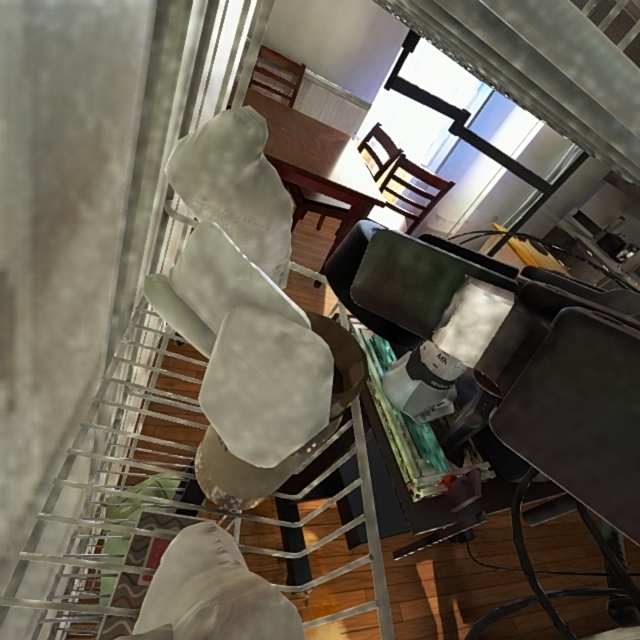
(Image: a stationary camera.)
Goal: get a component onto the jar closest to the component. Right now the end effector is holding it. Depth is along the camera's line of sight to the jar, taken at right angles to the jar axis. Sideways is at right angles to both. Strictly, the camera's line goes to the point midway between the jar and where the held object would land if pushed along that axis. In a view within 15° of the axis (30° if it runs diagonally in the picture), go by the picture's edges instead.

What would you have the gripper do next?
Tilt the component's tail end 5 deg to the left and 10 deg nearer to the camera, pivoting on its lower end. Move the component 3.9 mm to the left and 15.8 mm nearer to the camera. Then guide it straight on.
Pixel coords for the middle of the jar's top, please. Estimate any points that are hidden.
(322, 351)
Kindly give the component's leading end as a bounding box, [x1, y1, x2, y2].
[324, 259, 421, 348]
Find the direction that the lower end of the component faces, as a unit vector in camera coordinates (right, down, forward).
[-0.57, 0.67, 0.47]
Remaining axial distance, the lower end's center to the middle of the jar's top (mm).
20.3 mm
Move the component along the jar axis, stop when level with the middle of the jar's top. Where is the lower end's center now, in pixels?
(347, 336)
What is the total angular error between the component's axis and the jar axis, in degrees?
11 deg
